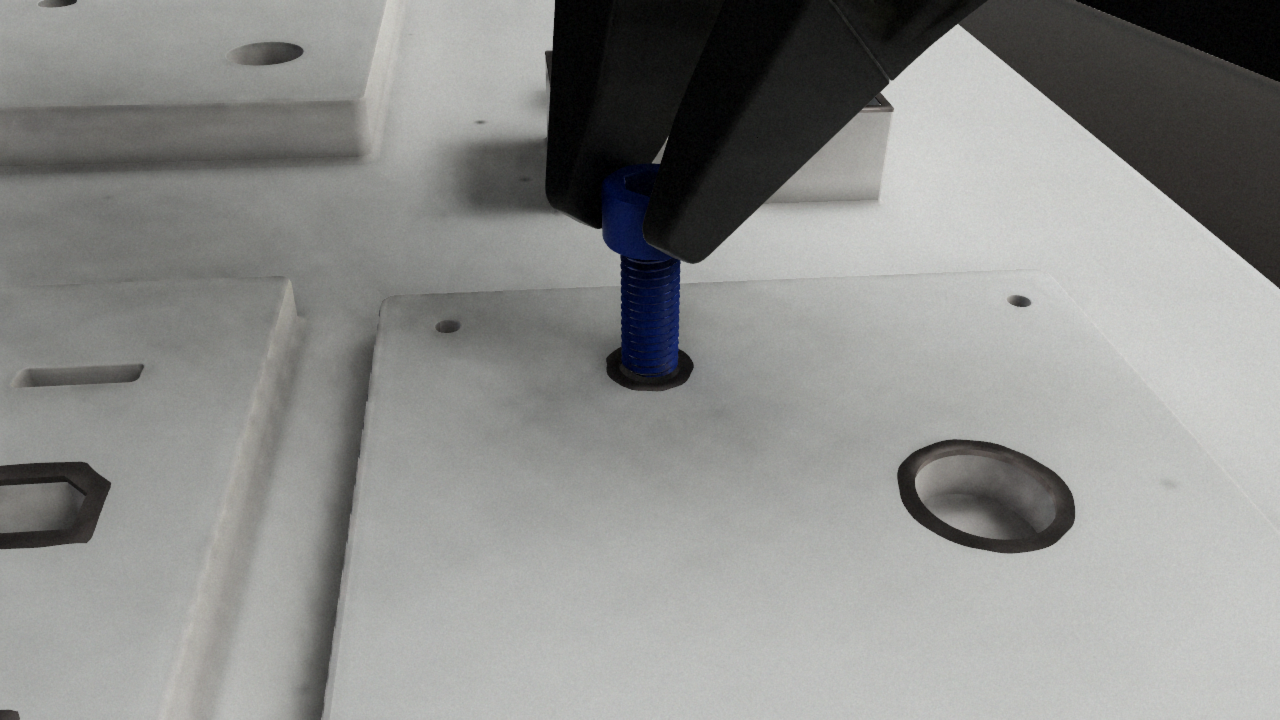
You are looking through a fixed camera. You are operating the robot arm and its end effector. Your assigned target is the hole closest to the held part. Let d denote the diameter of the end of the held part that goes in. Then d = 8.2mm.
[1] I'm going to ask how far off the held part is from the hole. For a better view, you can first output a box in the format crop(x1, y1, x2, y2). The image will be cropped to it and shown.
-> crop(550, 220, 740, 410)
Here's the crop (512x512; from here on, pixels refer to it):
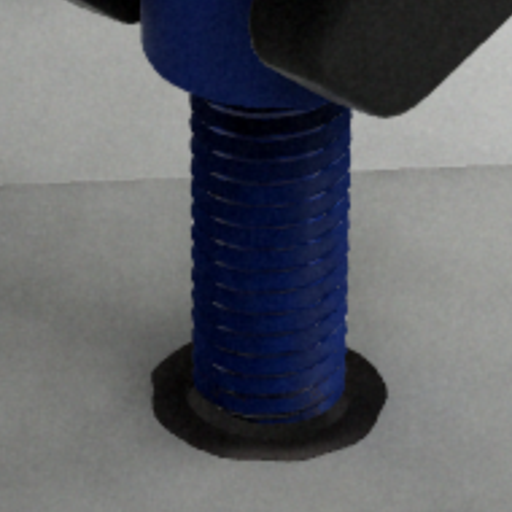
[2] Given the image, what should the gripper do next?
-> It's lined up and straight, so slide it straight in.
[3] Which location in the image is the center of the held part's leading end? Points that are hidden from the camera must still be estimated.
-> (268, 383)
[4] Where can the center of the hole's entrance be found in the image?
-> (268, 391)
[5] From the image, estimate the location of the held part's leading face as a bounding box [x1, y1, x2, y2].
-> [192, 340, 345, 428]
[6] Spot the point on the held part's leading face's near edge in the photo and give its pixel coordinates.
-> (267, 429)
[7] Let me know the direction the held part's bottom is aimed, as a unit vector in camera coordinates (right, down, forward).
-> [0.00, 0.82, 0.57]
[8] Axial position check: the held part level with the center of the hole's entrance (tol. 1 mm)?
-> yes
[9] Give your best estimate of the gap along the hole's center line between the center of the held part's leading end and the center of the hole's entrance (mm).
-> 0 mm
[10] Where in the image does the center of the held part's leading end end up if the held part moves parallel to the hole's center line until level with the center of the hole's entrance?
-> (268, 388)
